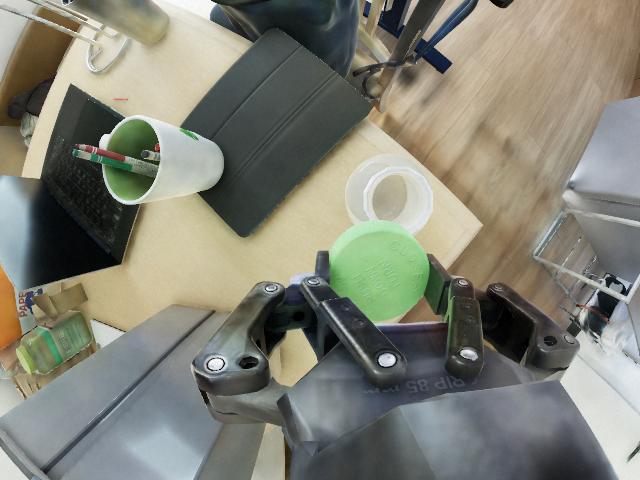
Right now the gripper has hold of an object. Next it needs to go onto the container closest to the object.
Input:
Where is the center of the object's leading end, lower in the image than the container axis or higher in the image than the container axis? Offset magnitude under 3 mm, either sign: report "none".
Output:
Lower
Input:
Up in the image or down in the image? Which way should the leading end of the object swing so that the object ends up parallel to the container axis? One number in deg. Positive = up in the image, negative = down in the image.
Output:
-9
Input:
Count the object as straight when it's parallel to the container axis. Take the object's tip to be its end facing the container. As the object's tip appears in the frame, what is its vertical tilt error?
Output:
Tip tilted up
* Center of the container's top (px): (399,201)
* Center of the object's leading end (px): (374,265)
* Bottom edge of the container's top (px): (398,237)
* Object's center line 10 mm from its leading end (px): (377,273)
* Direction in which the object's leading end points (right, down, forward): [0.03, -0.35, 0.93]
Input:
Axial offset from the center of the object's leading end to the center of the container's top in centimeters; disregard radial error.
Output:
Hard to tell from nearly end-on: about 3.40 to 5.60 cm. A side view would help.
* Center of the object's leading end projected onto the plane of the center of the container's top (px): (369,251)
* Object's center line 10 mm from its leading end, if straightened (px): (376,270)
